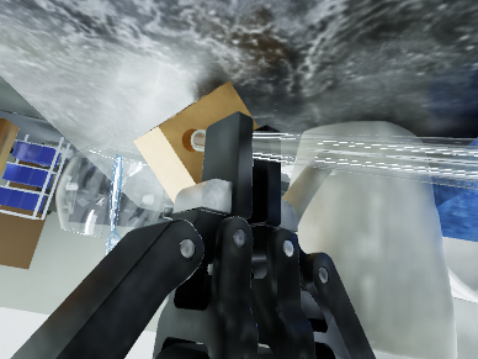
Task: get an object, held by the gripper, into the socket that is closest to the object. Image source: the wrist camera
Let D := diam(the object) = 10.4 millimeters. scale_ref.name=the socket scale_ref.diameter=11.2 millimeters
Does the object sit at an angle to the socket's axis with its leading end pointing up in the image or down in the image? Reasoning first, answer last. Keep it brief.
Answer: Leading end at (199, 140)
50 mm back along its center line: (272, 146)
If it were straight, that would be at (259, 118)
The difference has a component of 30.9 px down in the image
At about 2.86 px/mm, that's 30.9 / 2.86 = 10.8 mm
Its tail end leans asin(10.8 / 50) = 12° that way, so its leading end points up in the image
So: Up
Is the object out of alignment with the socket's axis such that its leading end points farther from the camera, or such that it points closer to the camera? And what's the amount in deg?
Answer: Closer, 2 degrees
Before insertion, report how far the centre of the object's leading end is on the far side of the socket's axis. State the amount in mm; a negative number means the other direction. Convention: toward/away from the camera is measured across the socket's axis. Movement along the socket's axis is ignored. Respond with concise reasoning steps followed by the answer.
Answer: Leading end at (199, 140), socket at (193, 140)
Gap along the axis ≈ 2.0 mm
Pushed straight in, it lands at (198, 140)
Its miss has a component of 4.6 px farther from the camera
Scale that way ≈ 1.91 px/mm
Offset = 4.6 / 1.91 = 2.4 mm
So: 2.4
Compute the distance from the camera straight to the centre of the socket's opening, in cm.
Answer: 16.6 cm
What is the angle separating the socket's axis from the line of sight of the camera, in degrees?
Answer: 25 degrees
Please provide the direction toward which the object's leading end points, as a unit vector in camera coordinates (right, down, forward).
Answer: [-0.56, 0.04, 0.82]
